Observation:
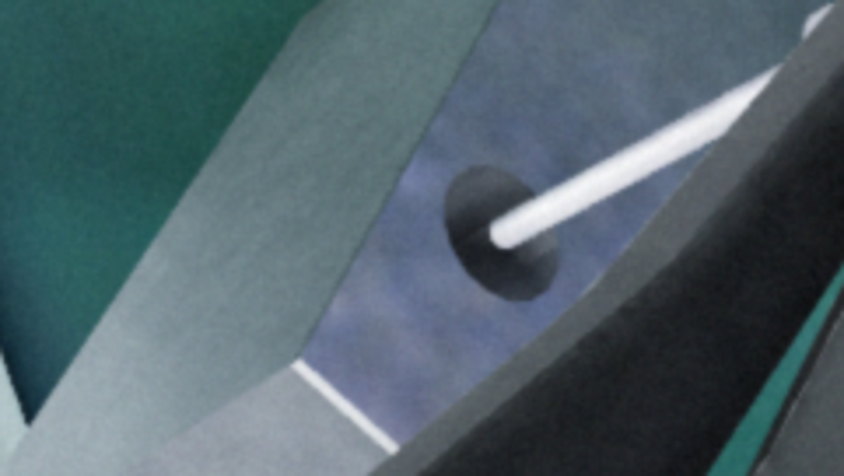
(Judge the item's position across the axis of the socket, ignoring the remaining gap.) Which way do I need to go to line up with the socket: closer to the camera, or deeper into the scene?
Deeper into the scene.

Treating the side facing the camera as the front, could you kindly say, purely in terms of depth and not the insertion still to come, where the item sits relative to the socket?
In front of it

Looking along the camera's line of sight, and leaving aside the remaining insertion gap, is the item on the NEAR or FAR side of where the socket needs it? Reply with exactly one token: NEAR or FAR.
NEAR

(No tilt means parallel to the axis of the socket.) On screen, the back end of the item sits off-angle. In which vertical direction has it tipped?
Down

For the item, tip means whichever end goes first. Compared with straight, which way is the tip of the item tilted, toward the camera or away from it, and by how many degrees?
Away from the camera, 5°

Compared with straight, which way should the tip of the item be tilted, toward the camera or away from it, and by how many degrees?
Toward the camera, 5°
